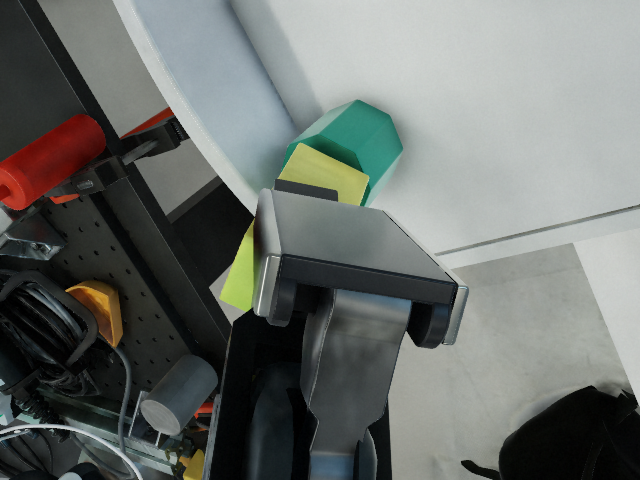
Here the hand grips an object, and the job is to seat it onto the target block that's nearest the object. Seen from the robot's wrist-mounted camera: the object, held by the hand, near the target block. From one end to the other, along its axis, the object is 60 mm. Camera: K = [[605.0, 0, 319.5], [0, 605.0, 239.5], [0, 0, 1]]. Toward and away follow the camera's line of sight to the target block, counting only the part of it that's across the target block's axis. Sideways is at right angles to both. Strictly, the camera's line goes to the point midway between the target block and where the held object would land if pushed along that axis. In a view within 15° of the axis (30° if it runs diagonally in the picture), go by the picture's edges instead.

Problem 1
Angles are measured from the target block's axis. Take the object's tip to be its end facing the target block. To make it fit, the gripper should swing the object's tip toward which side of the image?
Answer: Right
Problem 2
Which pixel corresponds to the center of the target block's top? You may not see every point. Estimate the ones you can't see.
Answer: (324, 183)
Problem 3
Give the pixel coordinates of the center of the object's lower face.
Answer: (320, 188)
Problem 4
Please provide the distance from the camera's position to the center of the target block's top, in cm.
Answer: 23.6 cm
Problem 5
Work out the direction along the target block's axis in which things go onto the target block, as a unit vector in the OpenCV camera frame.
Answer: [0.42, -0.51, 0.75]
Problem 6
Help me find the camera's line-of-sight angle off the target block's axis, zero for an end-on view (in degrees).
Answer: 37
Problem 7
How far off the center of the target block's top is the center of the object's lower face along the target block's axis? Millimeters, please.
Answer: 4 mm
